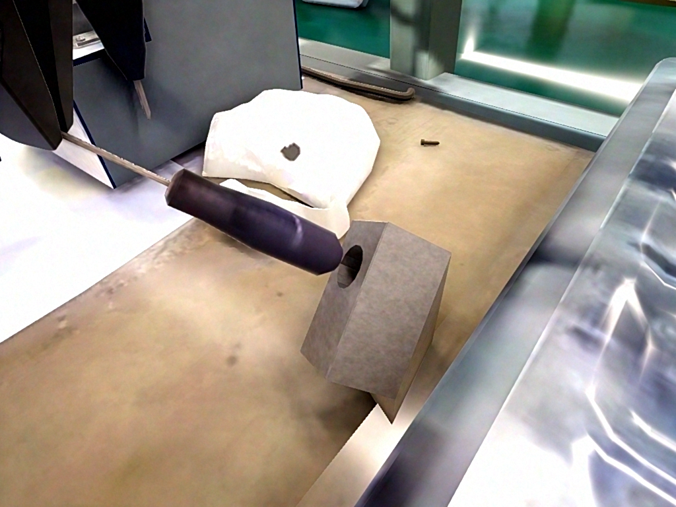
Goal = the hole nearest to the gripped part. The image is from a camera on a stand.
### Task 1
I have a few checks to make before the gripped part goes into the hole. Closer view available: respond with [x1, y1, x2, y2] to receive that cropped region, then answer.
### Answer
[170, 140, 390, 360]
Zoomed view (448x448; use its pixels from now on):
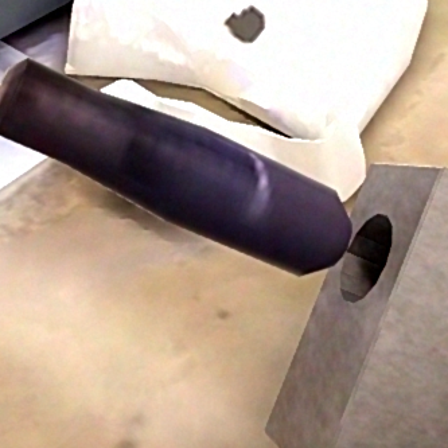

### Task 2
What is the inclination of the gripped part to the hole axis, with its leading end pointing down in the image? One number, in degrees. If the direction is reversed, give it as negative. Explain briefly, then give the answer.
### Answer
Leading end at (335, 242)
50 mm back along its center line: (51, 113)
If it were straight, that would be at (46, 121)
The difference has a component of 8.6 px up in the image
At about 6.89 px/mm, that's 8.6 / 6.89 = 1.2 mm
Its rear end leans asin(1.2 / 50) = 1° that way, so its leading end points down in the image
=> 1

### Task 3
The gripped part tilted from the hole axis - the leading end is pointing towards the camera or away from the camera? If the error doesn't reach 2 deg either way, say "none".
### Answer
away

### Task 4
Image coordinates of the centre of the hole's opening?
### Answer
(365, 257)

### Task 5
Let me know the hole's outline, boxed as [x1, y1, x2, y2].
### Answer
[340, 213, 392, 303]

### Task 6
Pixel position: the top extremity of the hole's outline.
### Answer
(383, 213)

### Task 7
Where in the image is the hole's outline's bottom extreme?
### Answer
(346, 302)

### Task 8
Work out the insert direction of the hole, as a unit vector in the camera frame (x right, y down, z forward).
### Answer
[0.85, 0.36, 0.39]

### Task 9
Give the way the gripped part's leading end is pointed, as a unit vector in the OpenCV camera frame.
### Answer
[0.81, 0.37, 0.44]

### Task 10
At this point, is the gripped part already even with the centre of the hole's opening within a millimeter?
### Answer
no

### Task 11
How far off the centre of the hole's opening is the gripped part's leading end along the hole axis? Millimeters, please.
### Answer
6.2 mm

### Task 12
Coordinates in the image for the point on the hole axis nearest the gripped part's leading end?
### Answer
(334, 245)

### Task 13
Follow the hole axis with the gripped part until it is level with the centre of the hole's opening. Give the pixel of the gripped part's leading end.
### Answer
(366, 255)
